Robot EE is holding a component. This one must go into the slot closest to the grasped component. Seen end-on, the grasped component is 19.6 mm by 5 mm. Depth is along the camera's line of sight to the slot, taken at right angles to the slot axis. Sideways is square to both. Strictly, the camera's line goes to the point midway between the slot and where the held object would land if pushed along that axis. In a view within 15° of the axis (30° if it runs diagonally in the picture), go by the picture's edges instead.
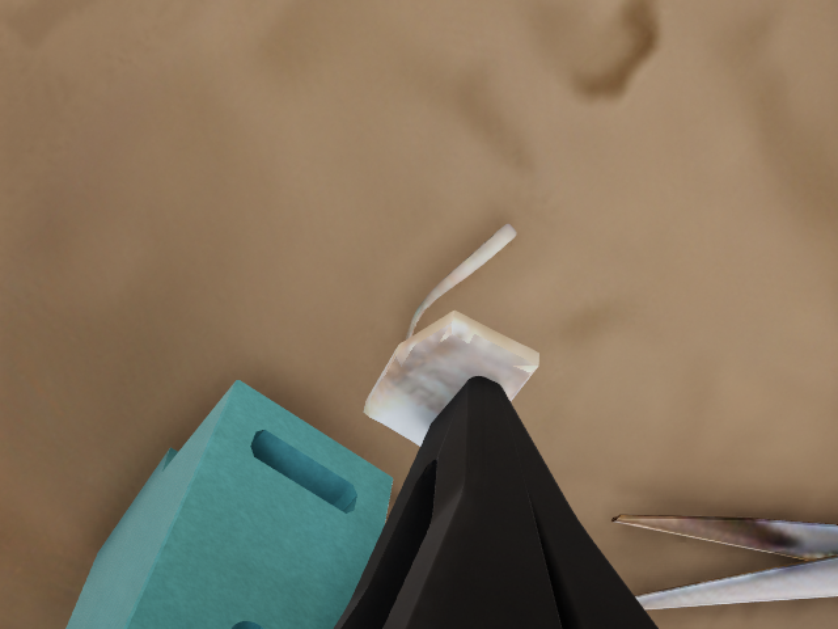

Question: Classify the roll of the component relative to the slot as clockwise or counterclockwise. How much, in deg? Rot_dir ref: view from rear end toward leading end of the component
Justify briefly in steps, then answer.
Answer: Across its leading end, its midline runs from (362, 405) to (431, 445)
Matched to the slot, that would run from (363, 402) to (430, 448)
So it's rolled about 5° counterclockwise
Answer: 5° counterclockwise
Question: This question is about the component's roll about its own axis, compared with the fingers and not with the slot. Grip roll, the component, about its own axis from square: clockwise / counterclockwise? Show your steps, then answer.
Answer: Across its leading end, its midline runs from (362, 405) to (431, 445)
Square in the fingers, that would run from (362, 406) to (431, 443)
So it's rolled about 3° clockwise
Answer: clockwise
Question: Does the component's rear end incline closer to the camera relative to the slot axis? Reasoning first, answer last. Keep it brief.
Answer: Leading end at (397, 425)
20 mm back along its center line: (474, 361)
If it were straight, that would be at (474, 345)
The difference has a component of 10.2 px closer to the camera
At about 3.04 px/mm, that's 10.2 / 3.04 = 3.4 mm
Its rear end leans asin(3.4 / 20) = 10° that way, so its leading end points farther from the camera
Answer: yes
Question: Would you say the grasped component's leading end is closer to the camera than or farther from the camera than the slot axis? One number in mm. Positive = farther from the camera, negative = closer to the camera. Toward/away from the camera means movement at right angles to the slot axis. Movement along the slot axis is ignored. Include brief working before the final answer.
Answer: Leading end at (397, 425), slot at (305, 471)
Gap along the axis ≈ 26.8 mm
Pushed straight in, it lands at (307, 519)
Its miss has a component of 33.2 px closer to the camera
Scale that way ≈ 3.67 px/mm
Offset = 33.2 / 3.67 = 9.0 mm
Answer: -9.0
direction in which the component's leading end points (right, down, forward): [-0.58, 0.54, 0.61]
